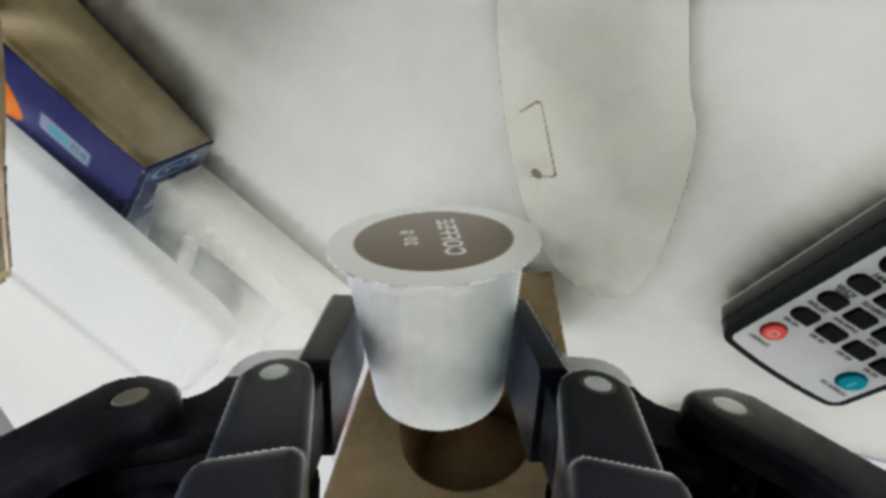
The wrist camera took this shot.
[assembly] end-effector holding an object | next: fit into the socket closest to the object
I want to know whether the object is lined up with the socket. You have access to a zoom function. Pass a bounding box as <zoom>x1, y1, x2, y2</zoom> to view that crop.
<zoom>220, 48, 670, 498</zoom>
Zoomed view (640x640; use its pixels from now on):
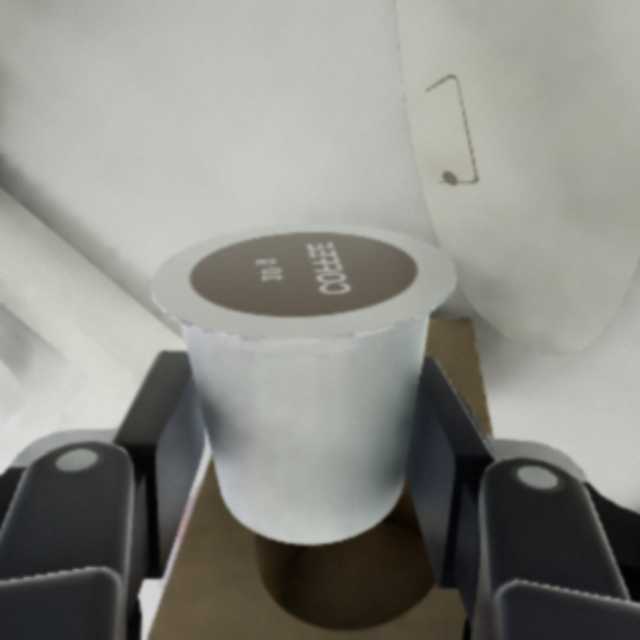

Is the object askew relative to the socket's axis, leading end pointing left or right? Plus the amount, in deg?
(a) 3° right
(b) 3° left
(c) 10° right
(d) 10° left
d

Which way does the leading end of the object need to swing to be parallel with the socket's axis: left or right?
Right

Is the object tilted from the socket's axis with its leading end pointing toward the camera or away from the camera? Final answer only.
Toward

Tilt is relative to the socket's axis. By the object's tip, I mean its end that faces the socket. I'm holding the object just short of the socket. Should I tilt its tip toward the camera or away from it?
Away from the camera.

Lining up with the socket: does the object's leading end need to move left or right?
Right

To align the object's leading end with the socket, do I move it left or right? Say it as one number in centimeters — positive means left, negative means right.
-0.48
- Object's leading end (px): (312, 473)
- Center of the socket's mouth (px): (350, 529)
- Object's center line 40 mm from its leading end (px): (304, 291)
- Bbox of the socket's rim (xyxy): [255, 453, 449, 630]
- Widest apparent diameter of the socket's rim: 198 px
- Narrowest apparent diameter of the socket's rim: 174 px
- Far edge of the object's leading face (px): (298, 418)
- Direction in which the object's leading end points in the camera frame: [0.03, 0.92, 0.39]
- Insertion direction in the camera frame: [0.18, 0.84, 0.51]
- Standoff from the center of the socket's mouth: 1.93 cm
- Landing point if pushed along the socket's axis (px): (328, 532)
